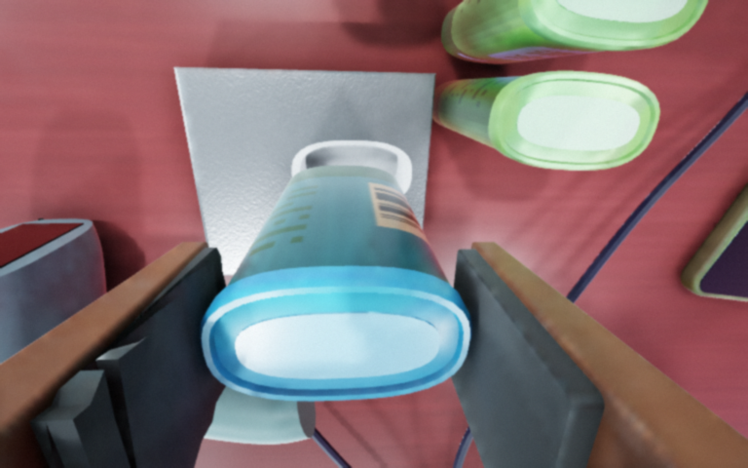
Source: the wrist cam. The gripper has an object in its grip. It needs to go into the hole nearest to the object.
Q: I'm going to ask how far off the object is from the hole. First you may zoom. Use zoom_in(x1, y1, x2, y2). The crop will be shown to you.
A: zoom_in(100, 70, 470, 440)
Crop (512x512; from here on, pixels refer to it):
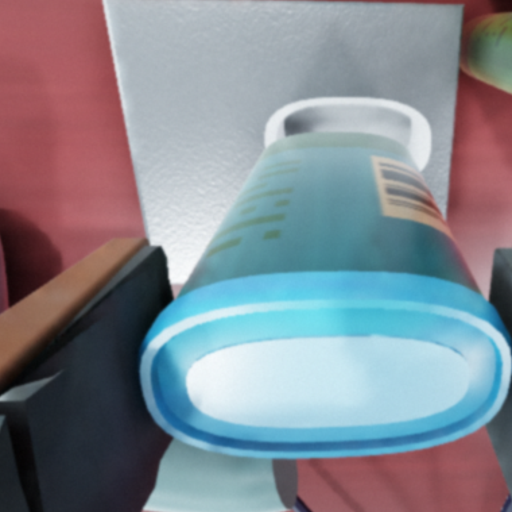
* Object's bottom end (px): (337, 173)
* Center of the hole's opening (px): (348, 144)
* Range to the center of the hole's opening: 13.9 cm
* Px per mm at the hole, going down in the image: 3.5
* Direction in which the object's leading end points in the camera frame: [-0.07, -0.39, 0.92]
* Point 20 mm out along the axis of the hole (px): (349, 164)
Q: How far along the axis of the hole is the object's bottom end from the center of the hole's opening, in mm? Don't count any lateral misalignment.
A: Can't tell exactly from nearly end-on: probably 10 to 25 mm. A look from the side would settle it.
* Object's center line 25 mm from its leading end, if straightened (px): (335, 209)
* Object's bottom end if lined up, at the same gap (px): (349, 160)
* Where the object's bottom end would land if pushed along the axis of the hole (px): (338, 155)
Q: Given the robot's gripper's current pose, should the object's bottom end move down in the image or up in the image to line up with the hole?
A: Up
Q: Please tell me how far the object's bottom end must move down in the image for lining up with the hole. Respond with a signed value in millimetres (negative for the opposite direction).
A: -3
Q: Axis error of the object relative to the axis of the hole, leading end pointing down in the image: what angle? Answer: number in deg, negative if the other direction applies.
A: 0
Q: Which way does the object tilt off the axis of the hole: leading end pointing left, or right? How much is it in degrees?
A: 0°
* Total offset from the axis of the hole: 4 mm
